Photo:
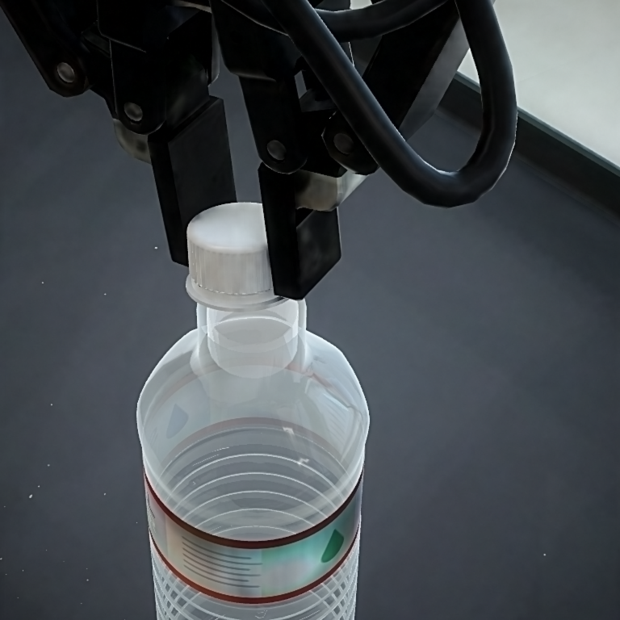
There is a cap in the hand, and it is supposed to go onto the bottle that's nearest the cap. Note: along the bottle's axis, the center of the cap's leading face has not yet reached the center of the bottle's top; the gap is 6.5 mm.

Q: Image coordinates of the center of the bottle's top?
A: [252, 308]

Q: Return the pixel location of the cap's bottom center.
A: [243, 285]

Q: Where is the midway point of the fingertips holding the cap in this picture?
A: [257, 264]

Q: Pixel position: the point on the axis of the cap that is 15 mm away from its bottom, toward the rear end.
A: [240, 229]

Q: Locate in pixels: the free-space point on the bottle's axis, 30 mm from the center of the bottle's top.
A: [253, 226]

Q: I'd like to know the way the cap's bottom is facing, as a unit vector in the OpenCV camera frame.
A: [0.03, 0.87, 0.49]

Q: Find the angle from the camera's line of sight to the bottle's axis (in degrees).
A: 39°

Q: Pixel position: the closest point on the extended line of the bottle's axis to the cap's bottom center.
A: [252, 291]

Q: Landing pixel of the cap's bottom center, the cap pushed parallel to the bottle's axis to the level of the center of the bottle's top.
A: [243, 302]

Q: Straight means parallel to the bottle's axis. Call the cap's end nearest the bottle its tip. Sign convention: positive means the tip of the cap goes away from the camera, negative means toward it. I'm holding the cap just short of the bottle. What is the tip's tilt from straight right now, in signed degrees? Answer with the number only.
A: -22

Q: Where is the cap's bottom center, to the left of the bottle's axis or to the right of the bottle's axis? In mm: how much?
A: Left, 2.2 mm

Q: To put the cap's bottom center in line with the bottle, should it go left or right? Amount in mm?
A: Right, 2.2 mm

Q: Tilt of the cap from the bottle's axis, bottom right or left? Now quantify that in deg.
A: Right, 2°

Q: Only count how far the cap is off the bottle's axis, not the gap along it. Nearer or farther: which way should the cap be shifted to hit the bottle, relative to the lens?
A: Nearer

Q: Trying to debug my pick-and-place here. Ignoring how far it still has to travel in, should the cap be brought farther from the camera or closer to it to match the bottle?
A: Closer

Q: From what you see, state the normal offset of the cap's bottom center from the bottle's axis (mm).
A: 2.8 mm

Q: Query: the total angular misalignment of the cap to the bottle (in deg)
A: 22°
